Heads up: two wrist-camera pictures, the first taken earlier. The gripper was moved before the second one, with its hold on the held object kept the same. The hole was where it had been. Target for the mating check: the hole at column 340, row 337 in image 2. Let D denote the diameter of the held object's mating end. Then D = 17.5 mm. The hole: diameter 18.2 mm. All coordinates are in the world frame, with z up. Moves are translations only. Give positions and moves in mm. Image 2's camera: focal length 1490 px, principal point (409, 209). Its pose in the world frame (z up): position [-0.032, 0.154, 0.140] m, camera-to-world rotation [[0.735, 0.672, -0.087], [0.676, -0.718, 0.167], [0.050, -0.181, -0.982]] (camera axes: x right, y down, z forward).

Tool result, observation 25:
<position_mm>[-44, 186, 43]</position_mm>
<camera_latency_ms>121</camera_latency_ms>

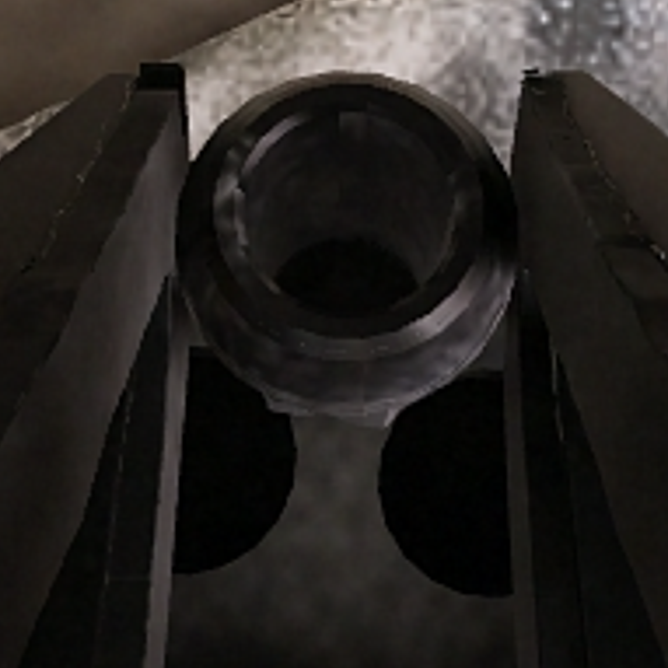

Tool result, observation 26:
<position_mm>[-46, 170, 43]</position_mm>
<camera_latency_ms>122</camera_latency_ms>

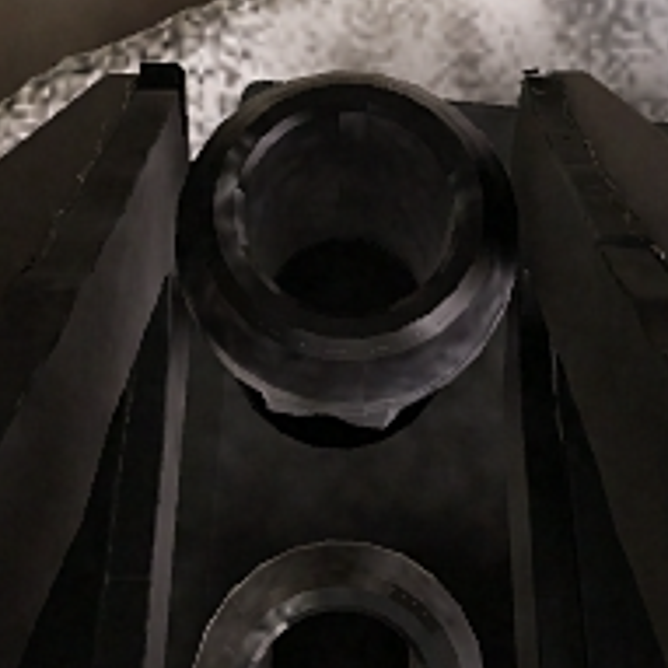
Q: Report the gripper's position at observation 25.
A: [-44, 186, 43]

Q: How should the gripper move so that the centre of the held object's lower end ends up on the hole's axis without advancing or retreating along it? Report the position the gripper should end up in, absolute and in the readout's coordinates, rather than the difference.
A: [-46, 170, 43]
